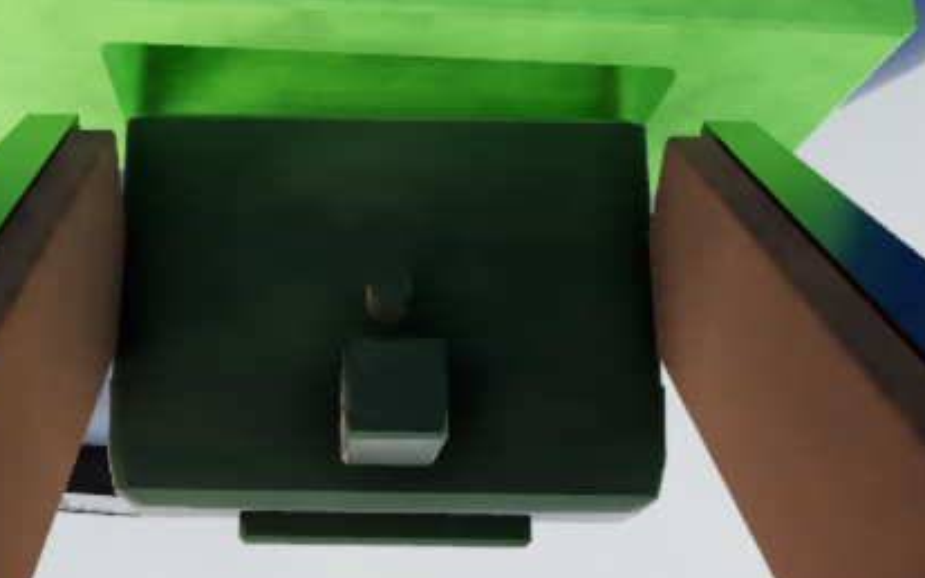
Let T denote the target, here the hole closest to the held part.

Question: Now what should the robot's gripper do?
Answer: It's lined up and straight, so push it straight in.
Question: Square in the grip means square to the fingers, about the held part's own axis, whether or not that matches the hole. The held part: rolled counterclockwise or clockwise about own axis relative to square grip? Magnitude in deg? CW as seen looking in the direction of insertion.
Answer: 0°
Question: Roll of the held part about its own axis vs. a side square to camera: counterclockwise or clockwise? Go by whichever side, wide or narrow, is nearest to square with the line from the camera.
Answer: clockwise
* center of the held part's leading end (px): (382, 152)
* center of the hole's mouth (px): (382, 109)
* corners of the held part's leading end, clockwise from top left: (123, 109), (649, 115), (606, 189), (150, 183)
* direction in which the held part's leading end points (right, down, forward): [0.01, -0.96, 0.29]
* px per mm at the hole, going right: 11.4
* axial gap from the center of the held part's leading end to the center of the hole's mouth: 4.0 mm
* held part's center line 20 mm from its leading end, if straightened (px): (374, 375)
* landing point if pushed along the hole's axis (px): (383, 111)
